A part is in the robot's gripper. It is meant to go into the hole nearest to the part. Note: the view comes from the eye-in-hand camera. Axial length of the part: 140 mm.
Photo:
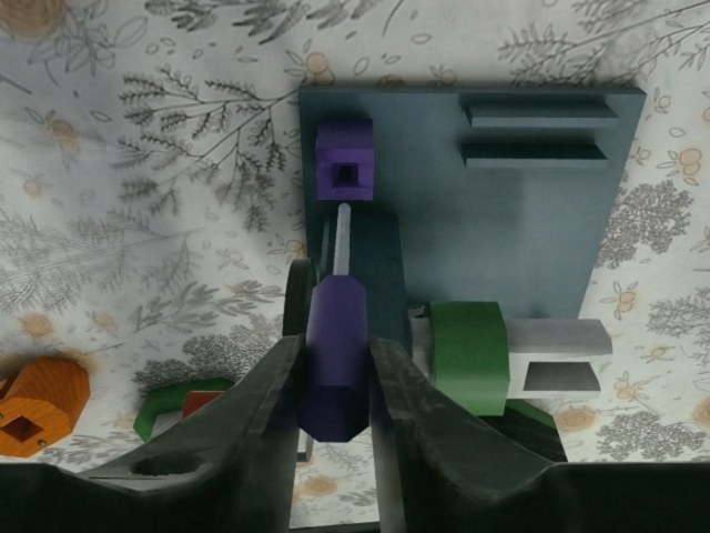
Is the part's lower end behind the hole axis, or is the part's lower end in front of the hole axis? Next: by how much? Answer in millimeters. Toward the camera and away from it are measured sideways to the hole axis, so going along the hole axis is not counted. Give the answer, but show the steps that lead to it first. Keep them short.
Leading end at [344, 207], hole at [345, 175]
Gap along the axis ≈ 14.4 mm
Pushed straight in, it lands at [345, 191]
Its miss has a component of 16.5 px away from the viewer
Scale that way ≈ 1.94 px/mm
Offset = 16.5 / 1.94 = 8.5 mm
Final answer: behind, 8.5 mm
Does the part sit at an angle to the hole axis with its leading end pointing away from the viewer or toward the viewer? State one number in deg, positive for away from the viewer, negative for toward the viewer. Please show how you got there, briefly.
Leading end at [344, 207]
50 mm back along its center line: [342, 252]
If it were straight, that would be at [341, 275]
The difference has a component of 21.4 px toward the viewer
At about 2.2 px/mm, that's 21.4 / 2.2 = 9.7 mm
Its rear end leans asin(9.7 / 50) = 11° that way, so its leading end points away from the viewer
Final answer: 11
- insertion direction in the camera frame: [0.01, -0.59, 0.81]
